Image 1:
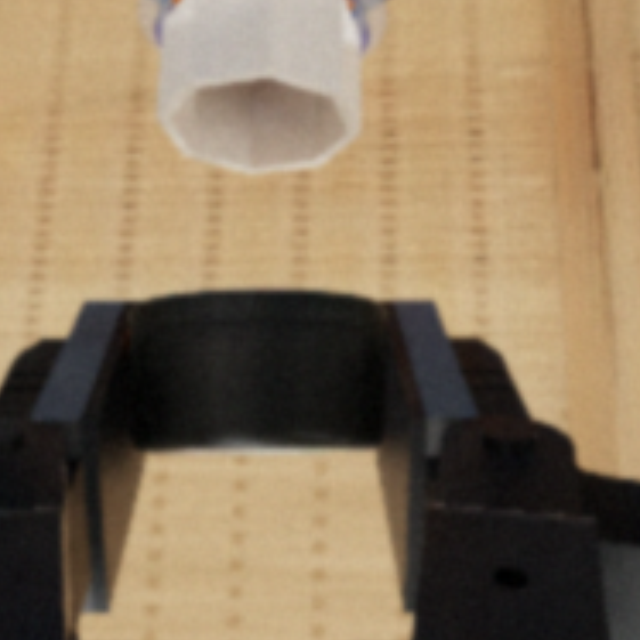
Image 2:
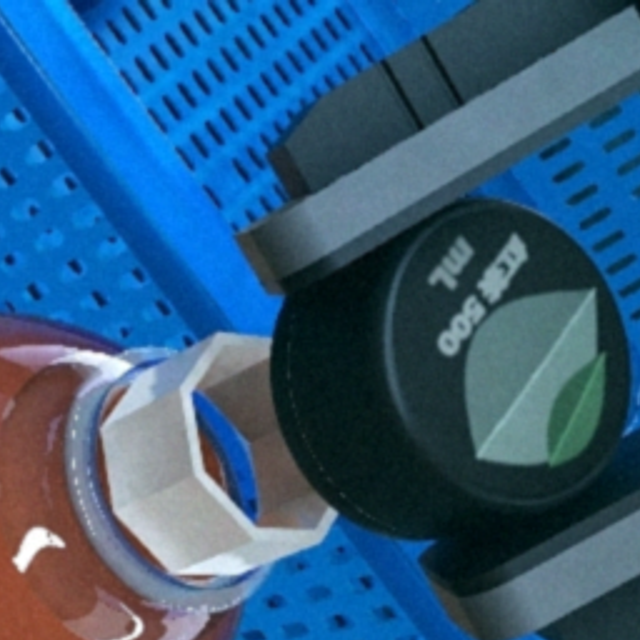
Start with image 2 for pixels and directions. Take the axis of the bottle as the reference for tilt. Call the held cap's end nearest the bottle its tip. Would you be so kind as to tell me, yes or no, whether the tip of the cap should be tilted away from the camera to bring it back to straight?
No
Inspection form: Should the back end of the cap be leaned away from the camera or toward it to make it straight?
The back end should be leaned 13° away from the camera.
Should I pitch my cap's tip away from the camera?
No.
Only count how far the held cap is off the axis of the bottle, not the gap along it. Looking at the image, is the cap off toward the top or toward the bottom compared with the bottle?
It's off toward the bottom of the image.
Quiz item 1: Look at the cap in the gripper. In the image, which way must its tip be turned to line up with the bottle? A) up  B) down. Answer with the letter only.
B
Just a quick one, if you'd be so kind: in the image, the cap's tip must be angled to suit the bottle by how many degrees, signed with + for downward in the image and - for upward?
+4°
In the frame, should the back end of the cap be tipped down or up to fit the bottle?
up
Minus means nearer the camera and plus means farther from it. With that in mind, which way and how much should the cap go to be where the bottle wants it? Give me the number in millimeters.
+4.0 mm
